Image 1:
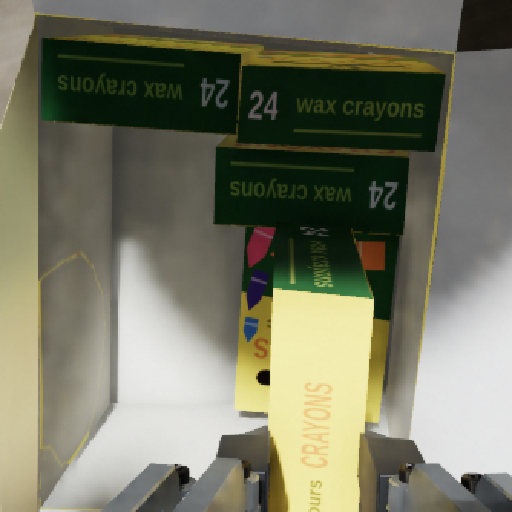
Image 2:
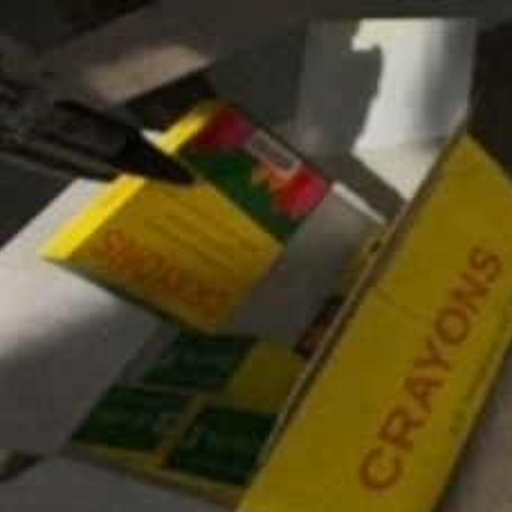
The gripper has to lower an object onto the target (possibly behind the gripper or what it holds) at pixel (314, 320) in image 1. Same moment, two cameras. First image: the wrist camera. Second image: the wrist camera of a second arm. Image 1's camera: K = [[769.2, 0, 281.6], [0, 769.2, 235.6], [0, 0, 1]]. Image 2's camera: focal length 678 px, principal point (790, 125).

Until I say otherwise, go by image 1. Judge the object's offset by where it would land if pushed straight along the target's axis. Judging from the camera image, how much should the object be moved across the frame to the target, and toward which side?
2.7 mm toward the right
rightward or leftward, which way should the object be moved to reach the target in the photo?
rightward
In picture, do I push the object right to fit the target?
Yes
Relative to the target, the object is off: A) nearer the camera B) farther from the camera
A
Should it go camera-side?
No.
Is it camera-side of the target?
Yes.
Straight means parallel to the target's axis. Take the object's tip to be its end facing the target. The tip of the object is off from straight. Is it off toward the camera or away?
toward
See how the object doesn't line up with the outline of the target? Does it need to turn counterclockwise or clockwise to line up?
clockwise
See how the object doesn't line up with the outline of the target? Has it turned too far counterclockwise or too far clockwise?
counterclockwise
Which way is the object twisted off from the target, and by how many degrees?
Counterclockwise, 2°
